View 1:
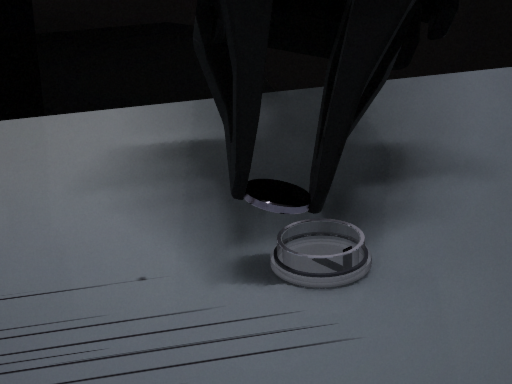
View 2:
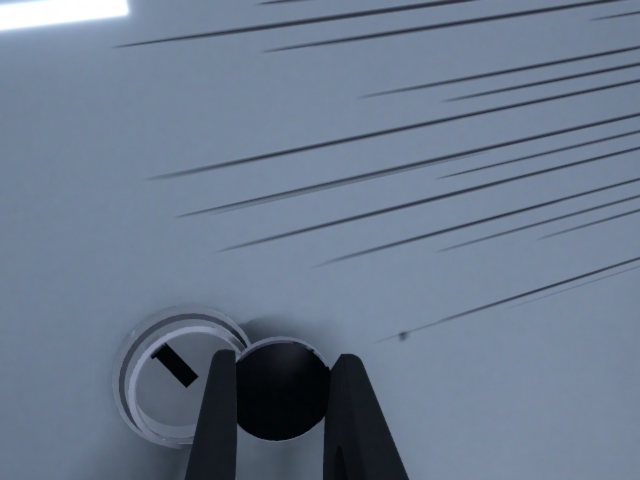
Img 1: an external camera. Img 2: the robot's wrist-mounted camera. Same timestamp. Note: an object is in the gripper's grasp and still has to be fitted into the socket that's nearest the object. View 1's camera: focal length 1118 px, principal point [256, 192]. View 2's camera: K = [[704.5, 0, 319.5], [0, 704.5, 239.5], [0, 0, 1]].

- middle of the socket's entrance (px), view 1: [320, 237]
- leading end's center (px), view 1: [275, 202]
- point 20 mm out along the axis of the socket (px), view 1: [320, 173]
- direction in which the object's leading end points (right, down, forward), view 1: [-0.18, 0.92, 0.34]
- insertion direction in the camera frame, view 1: [0.03, 0.91, 0.41]
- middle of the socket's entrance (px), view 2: [193, 388]
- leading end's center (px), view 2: [278, 385]
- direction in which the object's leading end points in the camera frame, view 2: [-0.17, -0.21, 0.96]
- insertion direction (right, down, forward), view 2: [-0.38, -0.16, 0.91]
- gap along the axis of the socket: 13.6 mm
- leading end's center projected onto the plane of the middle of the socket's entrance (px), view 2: [256, 362]
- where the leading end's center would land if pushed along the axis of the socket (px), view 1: [276, 245]

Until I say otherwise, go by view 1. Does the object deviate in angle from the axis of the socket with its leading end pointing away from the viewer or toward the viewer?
toward

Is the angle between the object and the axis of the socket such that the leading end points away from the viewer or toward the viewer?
toward

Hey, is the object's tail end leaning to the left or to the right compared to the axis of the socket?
right

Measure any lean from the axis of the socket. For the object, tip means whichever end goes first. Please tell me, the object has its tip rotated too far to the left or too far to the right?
Too far to the left.

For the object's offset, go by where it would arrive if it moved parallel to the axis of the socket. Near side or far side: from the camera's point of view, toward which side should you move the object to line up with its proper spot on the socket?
Far side

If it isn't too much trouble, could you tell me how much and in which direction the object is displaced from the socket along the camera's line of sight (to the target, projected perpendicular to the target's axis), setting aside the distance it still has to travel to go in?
4.8 mm toward the camera

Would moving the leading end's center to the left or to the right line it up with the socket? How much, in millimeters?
right, 12.6 mm
